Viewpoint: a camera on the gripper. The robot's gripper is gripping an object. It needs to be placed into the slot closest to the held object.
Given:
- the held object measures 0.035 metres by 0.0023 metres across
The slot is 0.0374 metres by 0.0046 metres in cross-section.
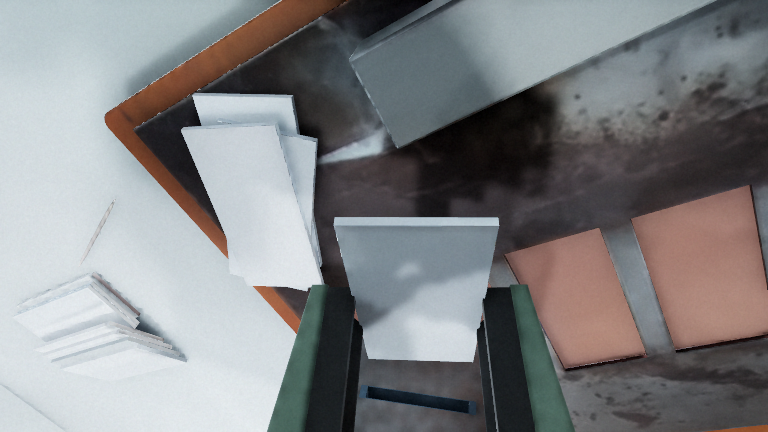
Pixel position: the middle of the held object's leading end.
(420, 357)
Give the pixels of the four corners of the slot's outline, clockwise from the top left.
(367, 386), (469, 401), (469, 413), (365, 397)
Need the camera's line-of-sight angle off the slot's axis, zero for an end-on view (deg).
32°
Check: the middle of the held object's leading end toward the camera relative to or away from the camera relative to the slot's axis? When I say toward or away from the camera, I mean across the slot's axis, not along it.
away
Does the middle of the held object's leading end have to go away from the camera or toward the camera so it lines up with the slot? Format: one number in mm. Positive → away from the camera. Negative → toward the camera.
-1.7
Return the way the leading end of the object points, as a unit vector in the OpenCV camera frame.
[0.07, 0.62, 0.78]
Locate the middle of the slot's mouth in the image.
(417, 399)
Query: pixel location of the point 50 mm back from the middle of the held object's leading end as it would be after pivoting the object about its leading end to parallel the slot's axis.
(428, 244)
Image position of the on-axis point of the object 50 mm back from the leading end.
(417, 281)
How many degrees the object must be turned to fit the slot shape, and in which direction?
6° clockwise
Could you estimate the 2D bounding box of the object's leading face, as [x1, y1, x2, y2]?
[368, 352, 472, 362]
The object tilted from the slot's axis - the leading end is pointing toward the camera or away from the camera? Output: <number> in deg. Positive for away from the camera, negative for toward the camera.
15
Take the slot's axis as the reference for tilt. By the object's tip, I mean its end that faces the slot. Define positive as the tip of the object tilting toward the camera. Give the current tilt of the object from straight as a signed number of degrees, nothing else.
-15
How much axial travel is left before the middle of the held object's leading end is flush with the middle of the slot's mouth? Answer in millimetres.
22.6 mm
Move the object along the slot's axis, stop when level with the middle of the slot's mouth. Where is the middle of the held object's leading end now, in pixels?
(417, 395)
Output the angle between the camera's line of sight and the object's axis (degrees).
22°
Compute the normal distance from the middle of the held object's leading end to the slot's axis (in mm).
1.7 mm
